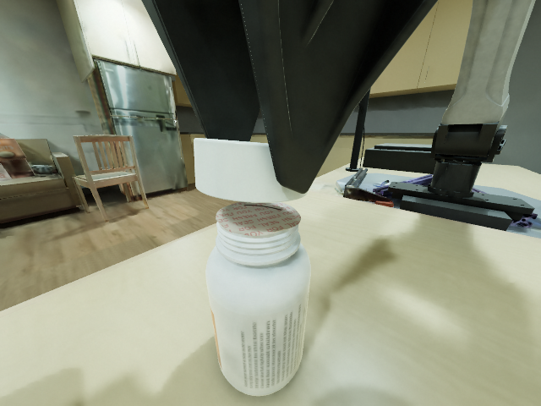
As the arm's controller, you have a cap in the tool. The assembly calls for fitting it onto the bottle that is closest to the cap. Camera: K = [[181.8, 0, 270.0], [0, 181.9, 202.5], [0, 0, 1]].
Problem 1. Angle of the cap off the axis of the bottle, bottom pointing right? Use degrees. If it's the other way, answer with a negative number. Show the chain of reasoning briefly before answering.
Bottom at (253, 186)
10 mm back along its center line: (254, 161)
If it were straight, that would be at (253, 161)
The difference has a component of 1.9 px right
At about 2.56 px/mm, that's 1.9 / 2.56 = 0.7 mm
Its top leans asin(0.7 / 10) = 4° that way, so its bottom points left
Answer: -4
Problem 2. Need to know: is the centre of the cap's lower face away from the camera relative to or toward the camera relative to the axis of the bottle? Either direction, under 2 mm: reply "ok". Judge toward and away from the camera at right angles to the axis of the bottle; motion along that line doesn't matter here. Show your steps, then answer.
Bottom at (253, 186), bottle at (257, 213)
Gap along the axis ≈ 13.0 mm
Pushed straight on, it lands at (254, 214)
Its miss has a component of 1.0 px toward the camera
Scale that way ≈ 0.94 px/mm
Offset = 1.0 / 0.94 = 1.1 mm
Answer: ok
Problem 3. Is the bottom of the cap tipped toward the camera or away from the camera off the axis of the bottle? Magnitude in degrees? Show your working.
If it were straight, the cap would be seen about 75° from end-on
It's seen about 77° from end-on
Its top leans 77 - 75 = 2° away from the camera, so its bottom points toward the camera
Answer: Toward, 2°
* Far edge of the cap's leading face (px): (253, 176)
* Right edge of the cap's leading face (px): (306, 188)
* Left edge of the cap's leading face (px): (198, 182)
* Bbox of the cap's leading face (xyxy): [195, 176, 308, 203]
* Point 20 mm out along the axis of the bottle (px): (256, 168)
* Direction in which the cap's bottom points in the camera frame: [-0.08, 0.95, 0.31]
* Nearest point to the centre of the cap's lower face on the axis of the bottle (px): (257, 185)
